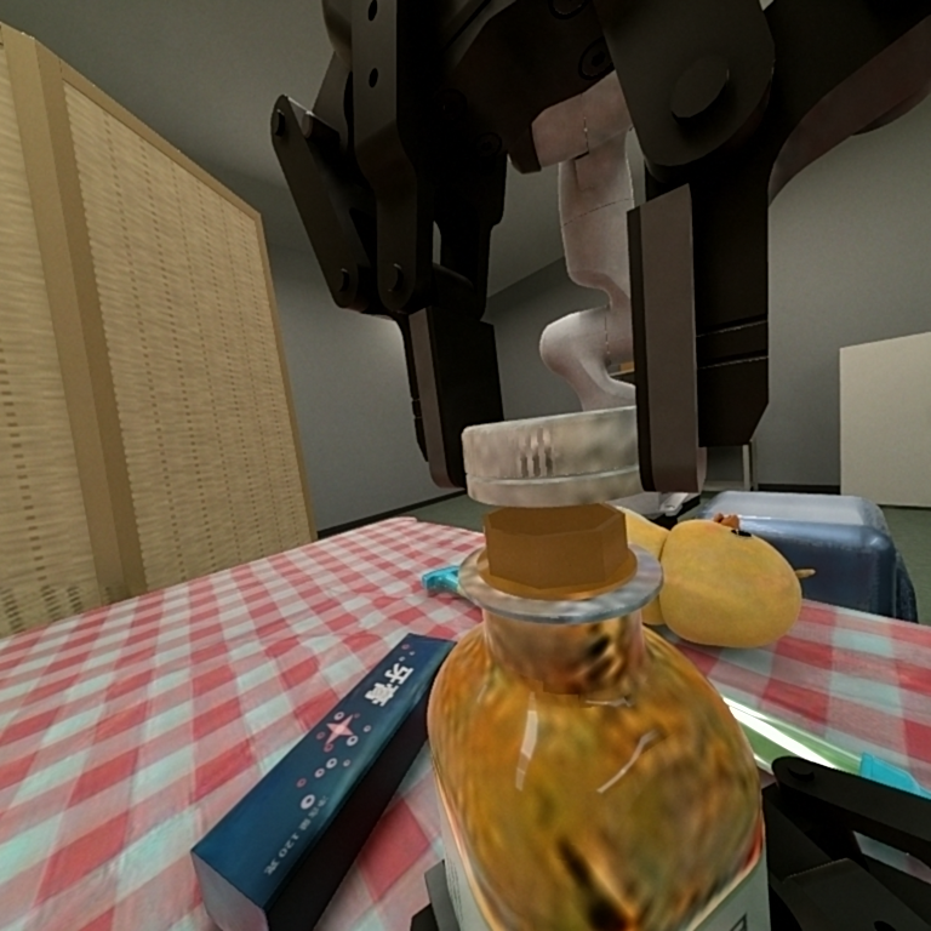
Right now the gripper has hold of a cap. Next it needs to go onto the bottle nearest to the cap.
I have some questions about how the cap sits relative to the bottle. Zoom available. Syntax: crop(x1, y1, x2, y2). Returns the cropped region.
crop(380, 340, 770, 730)
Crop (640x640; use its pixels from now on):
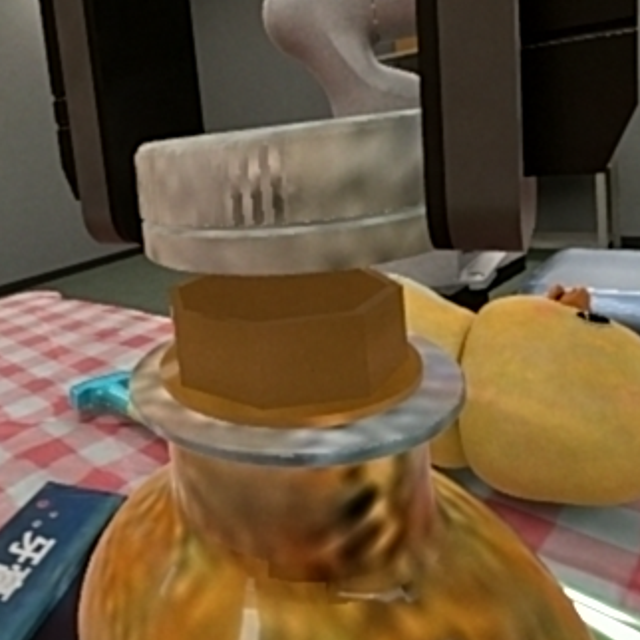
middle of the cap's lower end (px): (291, 237)
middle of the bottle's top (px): (275, 285)
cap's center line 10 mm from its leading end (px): (283, 155)
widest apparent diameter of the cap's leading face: 315 px
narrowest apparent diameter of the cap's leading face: 61 px
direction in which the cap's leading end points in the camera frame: [0.12, 0.99, 0.11]
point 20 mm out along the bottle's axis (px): (259, 134)
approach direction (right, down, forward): [0.13, 0.99, 0.10]
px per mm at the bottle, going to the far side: 2.1
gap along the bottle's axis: 7.2 mm
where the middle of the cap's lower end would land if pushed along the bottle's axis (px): (297, 294)
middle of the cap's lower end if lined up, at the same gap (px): (269, 232)
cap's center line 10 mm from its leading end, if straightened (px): (283, 155)
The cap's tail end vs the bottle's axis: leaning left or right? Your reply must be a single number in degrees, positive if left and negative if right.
0
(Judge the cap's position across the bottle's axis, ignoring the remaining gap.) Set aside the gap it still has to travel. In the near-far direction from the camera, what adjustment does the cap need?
Move it farther from the camera.
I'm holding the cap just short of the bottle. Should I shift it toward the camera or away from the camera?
I should shift it away from the camera.
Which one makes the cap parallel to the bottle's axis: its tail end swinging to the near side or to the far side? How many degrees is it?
0°
